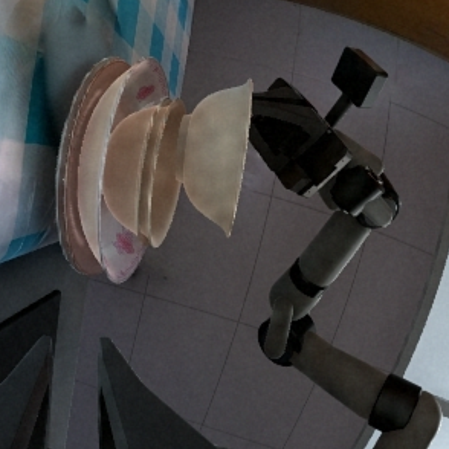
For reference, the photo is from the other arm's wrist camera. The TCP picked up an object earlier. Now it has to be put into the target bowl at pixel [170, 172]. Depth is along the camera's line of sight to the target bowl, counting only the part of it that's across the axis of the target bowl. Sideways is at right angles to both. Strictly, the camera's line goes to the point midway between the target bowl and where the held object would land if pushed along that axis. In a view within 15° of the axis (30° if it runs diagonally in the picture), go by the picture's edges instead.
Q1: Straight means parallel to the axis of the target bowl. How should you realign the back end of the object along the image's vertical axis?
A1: Tilt it down
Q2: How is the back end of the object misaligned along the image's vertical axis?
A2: Tilted up
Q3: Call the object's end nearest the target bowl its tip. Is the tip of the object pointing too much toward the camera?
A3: Yes
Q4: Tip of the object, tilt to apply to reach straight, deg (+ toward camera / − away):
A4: -2.7°
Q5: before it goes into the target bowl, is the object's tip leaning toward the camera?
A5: yes
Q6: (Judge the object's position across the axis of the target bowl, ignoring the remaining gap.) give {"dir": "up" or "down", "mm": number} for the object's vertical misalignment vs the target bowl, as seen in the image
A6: {"dir": "up", "mm": 20}
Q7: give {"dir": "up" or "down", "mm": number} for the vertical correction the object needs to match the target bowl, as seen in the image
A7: {"dir": "down", "mm": 20}
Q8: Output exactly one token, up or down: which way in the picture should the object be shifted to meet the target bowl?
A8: down
